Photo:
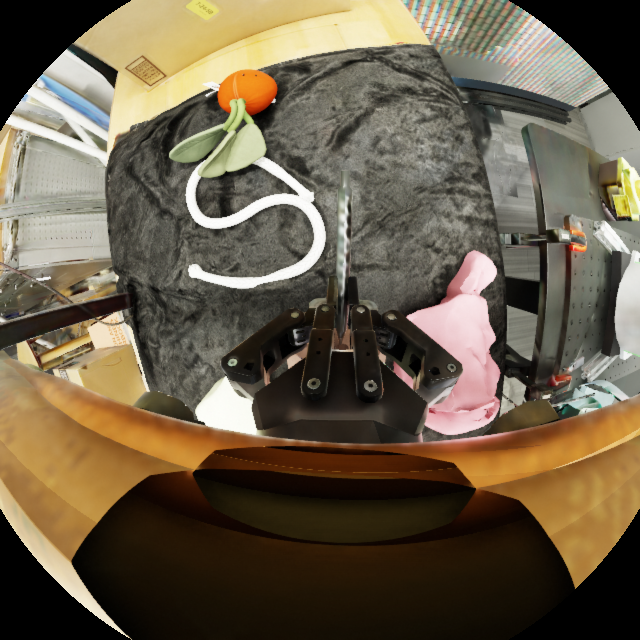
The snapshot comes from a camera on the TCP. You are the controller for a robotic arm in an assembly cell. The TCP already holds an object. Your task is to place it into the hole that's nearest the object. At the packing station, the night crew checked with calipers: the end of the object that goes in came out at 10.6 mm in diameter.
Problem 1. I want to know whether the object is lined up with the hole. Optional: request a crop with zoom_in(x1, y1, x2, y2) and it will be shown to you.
zoom_in(290, 290, 390, 390)
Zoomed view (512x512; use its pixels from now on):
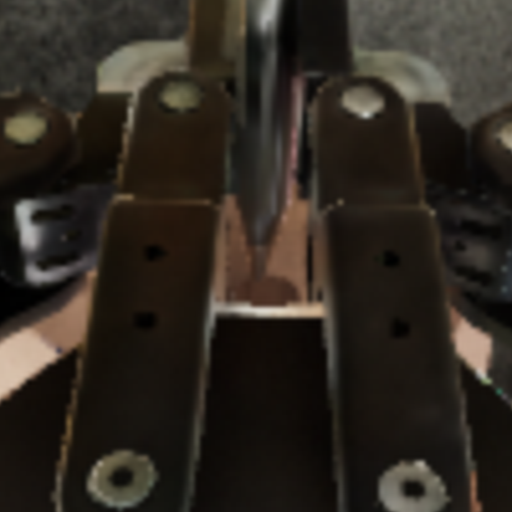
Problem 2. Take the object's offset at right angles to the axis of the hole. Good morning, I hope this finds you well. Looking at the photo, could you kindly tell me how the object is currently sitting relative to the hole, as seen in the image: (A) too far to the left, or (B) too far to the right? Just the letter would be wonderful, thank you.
A
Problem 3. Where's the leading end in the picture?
(257, 278)
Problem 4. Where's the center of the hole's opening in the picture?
(266, 297)
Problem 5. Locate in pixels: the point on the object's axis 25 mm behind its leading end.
(263, 162)
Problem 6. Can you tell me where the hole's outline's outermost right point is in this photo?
(301, 298)
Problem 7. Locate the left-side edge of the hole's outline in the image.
(232, 297)
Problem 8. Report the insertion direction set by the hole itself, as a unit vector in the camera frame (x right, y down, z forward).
[0.04, 0.81, 0.58]
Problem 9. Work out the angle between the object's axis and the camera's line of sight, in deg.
48.7
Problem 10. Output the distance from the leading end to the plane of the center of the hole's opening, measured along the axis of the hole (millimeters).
2.8
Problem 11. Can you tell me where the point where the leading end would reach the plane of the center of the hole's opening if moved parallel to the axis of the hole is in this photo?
(257, 290)
